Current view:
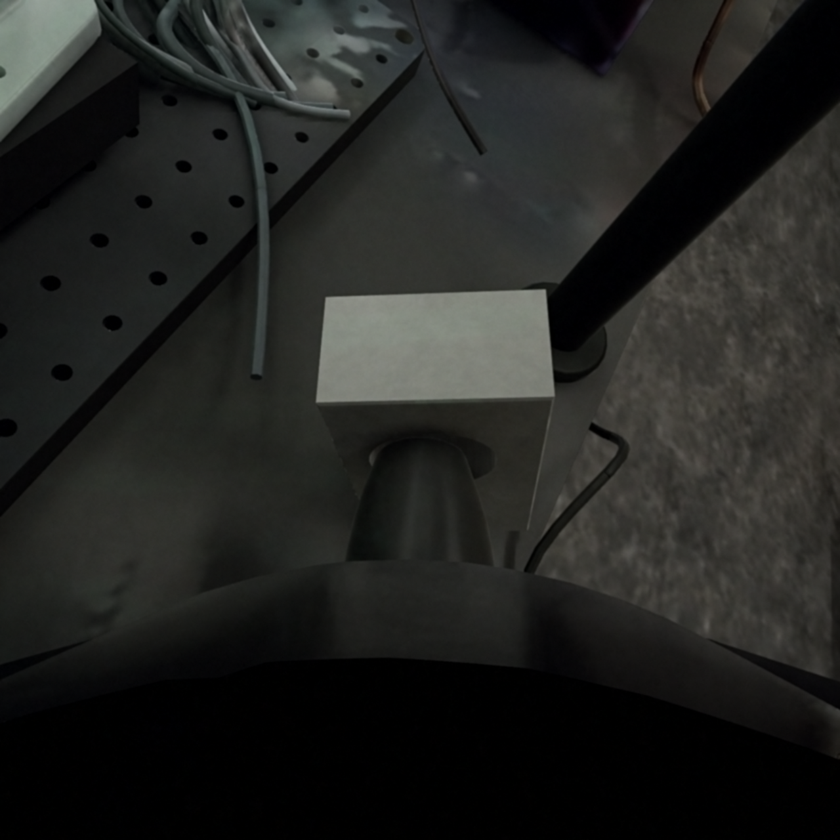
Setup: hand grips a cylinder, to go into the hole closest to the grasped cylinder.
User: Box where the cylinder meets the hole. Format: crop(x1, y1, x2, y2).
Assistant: crop(200, 320, 510, 630)
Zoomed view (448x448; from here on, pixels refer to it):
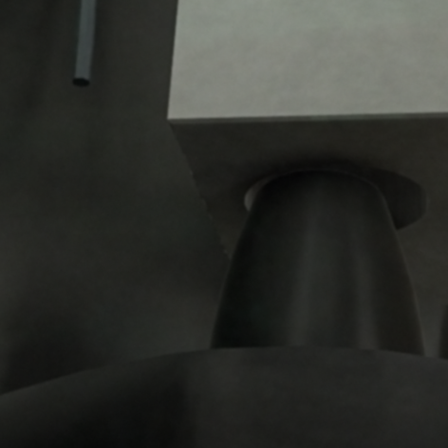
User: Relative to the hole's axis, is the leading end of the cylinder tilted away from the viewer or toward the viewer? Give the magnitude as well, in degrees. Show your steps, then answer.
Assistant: Leading end at (319, 196)
20 mm back along its center line: (318, 293)
If it were straight, that would be at (317, 296)
The difference has a component of 2.5 px toward the viewer
At about 1.77 px/mm, that's 2.5 / 1.77 = 1.4 mm
Its back end leans asin(1.4 / 20) = 4° that way, so its leading end points away from the viewer
Answer: away, 4°
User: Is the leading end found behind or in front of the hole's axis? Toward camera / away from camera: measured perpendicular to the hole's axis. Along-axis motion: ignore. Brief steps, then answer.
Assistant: Leading end at (319, 196), hole at (337, 204)
Gap along the axis ≈ 2.5 mm
Pushed straight in, it lands at (319, 185)
Its miss has a component of 19.2 px toward the viewer
Scale that way ≈ 2.08 px/mm
Offset = 19.2 / 2.08 = 9.2 mm
Answer: in front
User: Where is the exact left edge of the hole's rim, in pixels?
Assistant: (244, 203)
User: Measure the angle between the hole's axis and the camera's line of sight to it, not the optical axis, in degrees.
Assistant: 66°
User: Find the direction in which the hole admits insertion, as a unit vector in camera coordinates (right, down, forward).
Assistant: [0.01, -0.89, 0.46]
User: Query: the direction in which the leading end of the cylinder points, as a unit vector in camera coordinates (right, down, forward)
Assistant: [0.01, -0.85, 0.52]
